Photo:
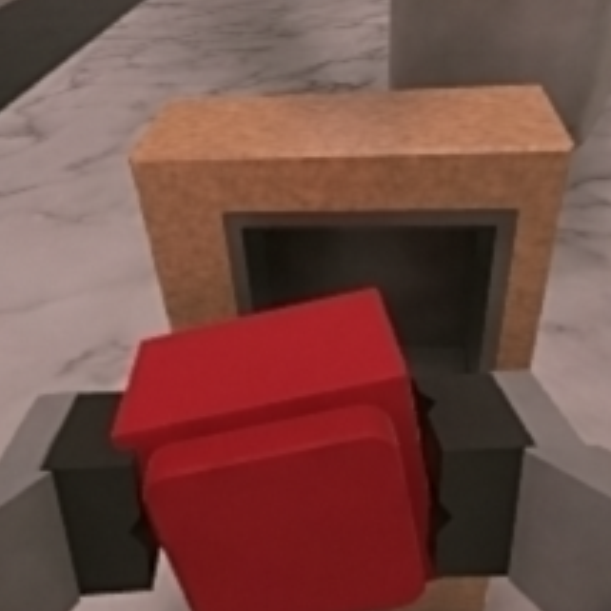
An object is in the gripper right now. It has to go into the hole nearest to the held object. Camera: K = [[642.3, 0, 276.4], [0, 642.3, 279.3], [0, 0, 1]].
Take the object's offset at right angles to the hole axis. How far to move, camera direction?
6.0 mm toward the camera.
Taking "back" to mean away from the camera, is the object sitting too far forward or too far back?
too far back
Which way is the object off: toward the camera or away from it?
Away from the camera, 6.0 mm.
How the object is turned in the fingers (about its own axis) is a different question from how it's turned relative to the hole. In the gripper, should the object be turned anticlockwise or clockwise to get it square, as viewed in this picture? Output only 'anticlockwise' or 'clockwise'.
clockwise
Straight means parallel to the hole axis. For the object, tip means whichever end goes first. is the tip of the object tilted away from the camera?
yes
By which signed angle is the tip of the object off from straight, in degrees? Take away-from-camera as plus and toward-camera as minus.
+10°
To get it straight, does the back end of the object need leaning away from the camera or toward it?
Away from the camera
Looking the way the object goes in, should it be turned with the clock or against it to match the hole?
With it
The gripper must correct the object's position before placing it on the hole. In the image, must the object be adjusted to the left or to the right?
To the right
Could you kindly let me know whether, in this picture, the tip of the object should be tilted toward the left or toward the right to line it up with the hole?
The tip should be tilted toward the right.
